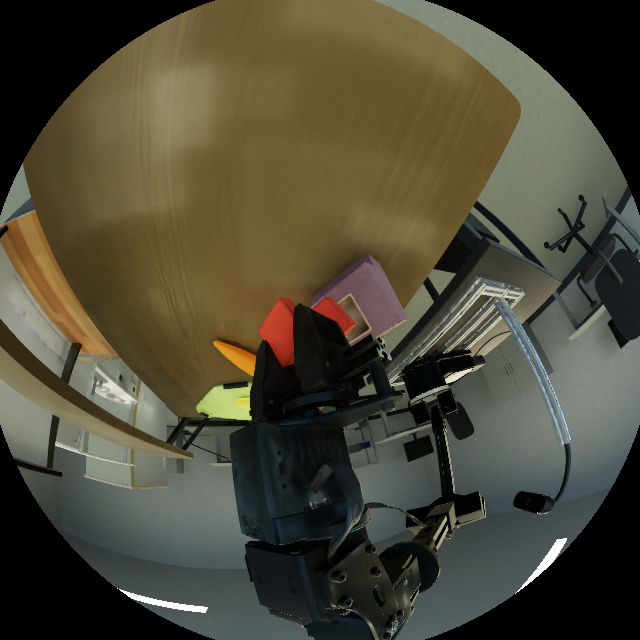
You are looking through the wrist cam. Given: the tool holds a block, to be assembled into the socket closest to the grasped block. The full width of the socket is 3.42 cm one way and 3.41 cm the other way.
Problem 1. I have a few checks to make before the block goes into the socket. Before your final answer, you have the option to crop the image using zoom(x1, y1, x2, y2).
zoom(230, 250, 390, 410)
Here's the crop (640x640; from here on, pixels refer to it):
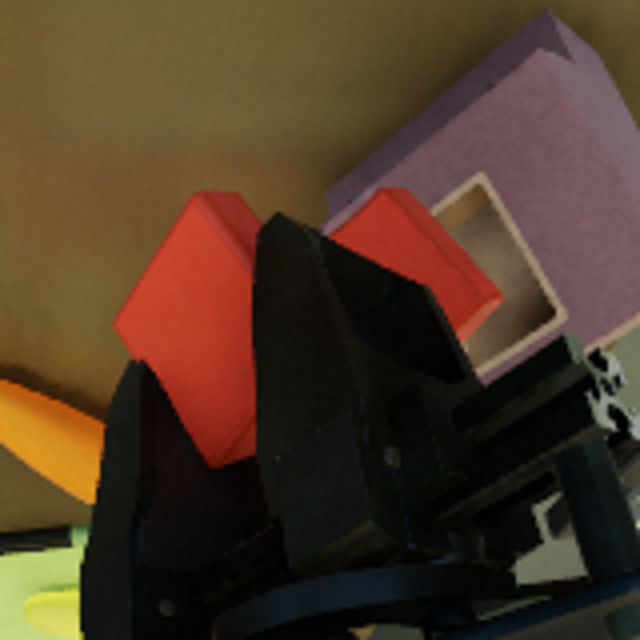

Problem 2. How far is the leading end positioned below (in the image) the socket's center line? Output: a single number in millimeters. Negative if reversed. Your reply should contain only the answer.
-0.4

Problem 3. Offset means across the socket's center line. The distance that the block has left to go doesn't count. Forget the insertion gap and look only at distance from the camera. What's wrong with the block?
Too close to the camera.

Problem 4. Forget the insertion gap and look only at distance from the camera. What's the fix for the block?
Move it away from the camera.

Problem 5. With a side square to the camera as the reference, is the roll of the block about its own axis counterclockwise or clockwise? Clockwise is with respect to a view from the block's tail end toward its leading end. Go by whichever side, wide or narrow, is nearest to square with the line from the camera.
Counterclockwise

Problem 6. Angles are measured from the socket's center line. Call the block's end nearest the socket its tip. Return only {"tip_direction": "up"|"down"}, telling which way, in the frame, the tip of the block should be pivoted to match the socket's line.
{"tip_direction": "down"}

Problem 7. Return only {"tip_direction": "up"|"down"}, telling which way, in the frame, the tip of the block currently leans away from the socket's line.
{"tip_direction": "up"}

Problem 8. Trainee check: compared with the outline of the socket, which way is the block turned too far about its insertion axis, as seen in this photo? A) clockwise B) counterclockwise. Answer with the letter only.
B

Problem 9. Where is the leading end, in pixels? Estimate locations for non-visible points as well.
(410, 291)

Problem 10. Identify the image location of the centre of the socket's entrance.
(460, 288)

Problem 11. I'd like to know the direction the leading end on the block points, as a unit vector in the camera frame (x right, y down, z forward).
[0.57, -0.10, 0.81]

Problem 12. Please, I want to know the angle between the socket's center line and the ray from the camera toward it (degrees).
28.9°

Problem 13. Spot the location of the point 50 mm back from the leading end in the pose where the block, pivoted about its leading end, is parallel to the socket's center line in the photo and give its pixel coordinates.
(236, 310)

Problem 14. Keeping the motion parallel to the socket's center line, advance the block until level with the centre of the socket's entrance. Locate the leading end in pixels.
(474, 285)

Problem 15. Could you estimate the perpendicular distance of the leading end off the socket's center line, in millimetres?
3.7 mm
